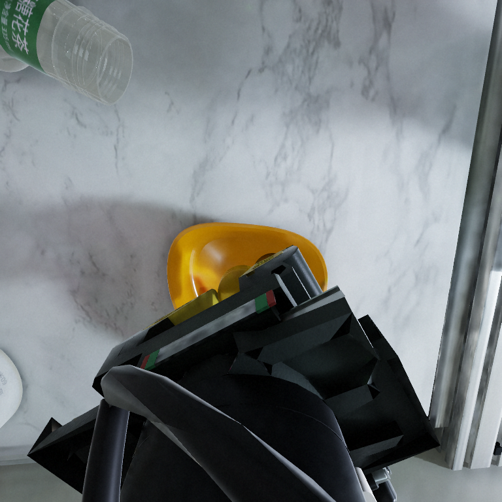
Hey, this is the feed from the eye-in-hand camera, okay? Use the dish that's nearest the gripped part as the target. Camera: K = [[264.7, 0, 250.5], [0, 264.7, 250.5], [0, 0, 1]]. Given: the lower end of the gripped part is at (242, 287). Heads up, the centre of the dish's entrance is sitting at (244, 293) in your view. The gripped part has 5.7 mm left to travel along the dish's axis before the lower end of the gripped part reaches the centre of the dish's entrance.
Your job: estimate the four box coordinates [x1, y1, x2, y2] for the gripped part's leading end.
[219, 265, 266, 308]
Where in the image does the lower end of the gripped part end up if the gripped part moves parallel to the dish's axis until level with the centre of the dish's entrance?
(242, 284)
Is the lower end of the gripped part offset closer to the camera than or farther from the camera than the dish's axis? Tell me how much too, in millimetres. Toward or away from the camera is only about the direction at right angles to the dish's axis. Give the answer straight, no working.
Closer, 6.9 mm
